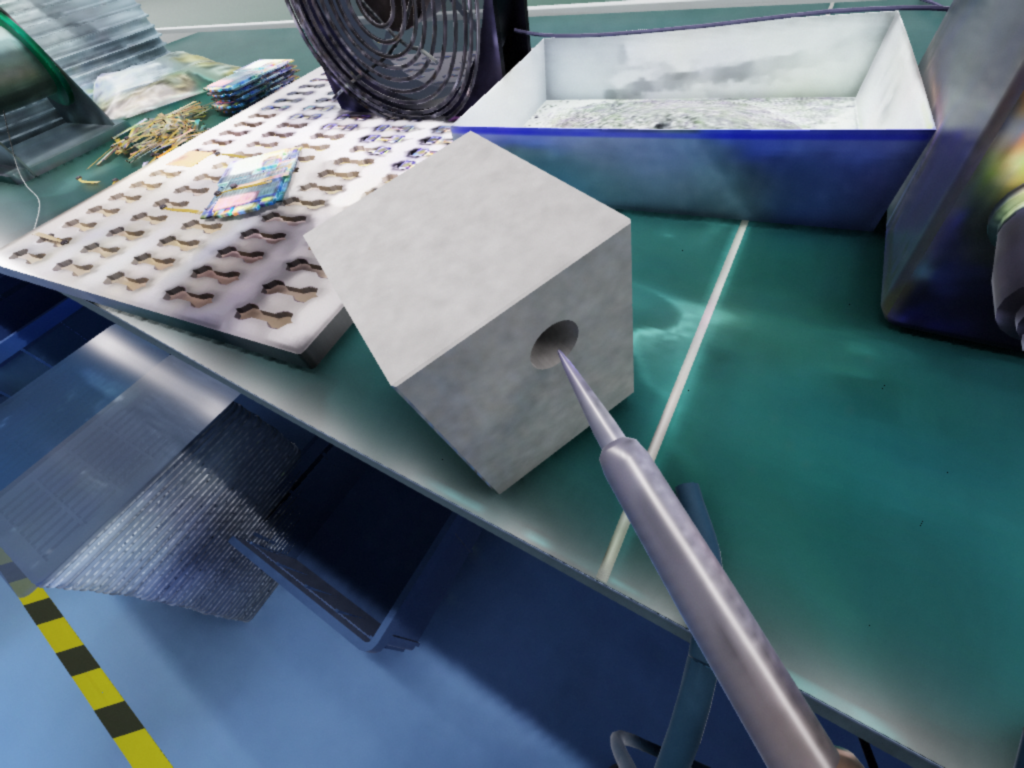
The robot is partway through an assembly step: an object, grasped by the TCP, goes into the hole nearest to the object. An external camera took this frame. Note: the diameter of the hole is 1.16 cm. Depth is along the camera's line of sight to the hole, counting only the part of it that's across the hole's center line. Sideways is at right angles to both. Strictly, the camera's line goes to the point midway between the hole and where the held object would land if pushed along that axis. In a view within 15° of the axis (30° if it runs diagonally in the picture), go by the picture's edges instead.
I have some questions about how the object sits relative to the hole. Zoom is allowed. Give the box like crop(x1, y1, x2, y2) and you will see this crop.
crop(480, 290, 640, 450)
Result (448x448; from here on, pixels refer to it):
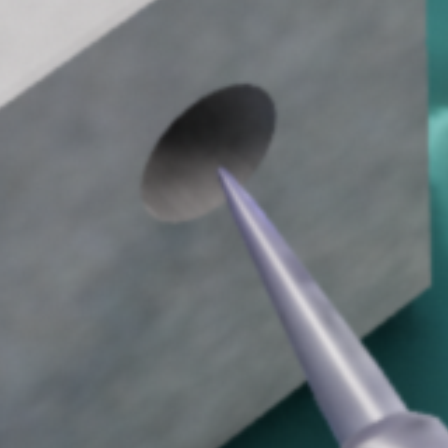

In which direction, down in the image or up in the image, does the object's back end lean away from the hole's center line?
down

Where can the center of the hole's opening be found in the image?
(209, 155)

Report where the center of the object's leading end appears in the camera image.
(220, 169)

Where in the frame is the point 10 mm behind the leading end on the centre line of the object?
(289, 286)

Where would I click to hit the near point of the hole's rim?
(173, 121)

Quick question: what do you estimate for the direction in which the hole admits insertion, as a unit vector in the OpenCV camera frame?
[-0.54, -0.62, 0.57]

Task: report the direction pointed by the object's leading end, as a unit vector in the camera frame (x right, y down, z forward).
[-0.40, -0.80, 0.44]

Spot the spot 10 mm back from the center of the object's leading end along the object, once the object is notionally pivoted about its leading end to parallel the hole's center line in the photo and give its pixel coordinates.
(314, 259)

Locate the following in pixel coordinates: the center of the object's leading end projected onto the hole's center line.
(221, 166)

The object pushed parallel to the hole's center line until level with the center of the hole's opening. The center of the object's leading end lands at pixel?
(208, 158)
